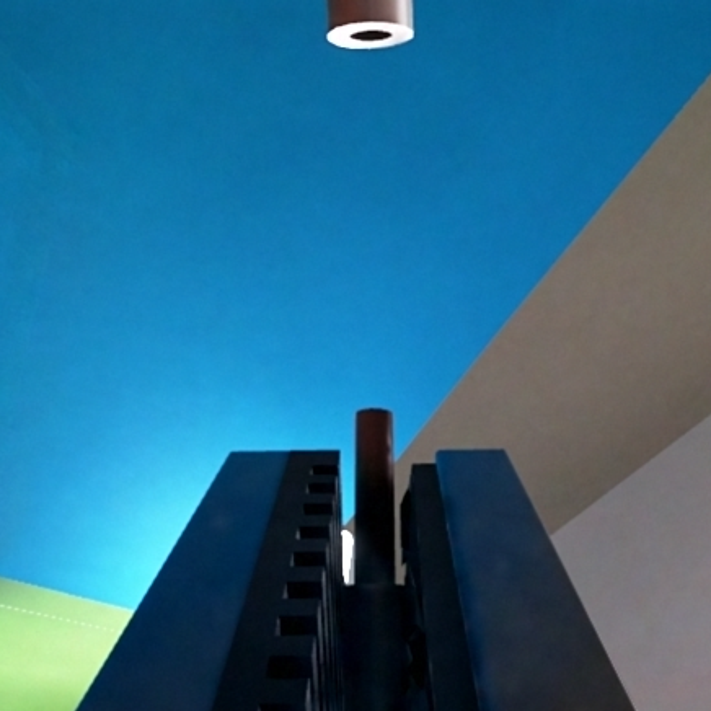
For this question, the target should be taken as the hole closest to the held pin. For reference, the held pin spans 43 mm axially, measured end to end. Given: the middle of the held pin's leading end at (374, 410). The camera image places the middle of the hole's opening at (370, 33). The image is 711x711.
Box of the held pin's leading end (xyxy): [354, 404, 393, 416]
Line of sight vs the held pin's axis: 72°
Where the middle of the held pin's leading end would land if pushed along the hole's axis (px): (371, 21)
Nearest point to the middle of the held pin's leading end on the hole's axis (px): (373, 407)
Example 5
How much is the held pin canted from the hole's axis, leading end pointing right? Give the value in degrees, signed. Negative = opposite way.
0
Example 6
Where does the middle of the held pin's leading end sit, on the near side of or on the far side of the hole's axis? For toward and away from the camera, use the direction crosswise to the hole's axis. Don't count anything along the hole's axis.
Near side
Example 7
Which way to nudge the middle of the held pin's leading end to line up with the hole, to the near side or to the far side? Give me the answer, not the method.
Far side
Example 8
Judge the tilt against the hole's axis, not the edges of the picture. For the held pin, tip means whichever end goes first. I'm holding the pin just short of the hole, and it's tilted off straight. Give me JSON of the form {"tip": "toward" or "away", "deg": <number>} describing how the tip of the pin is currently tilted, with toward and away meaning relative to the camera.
{"tip": "away", "deg": 22}
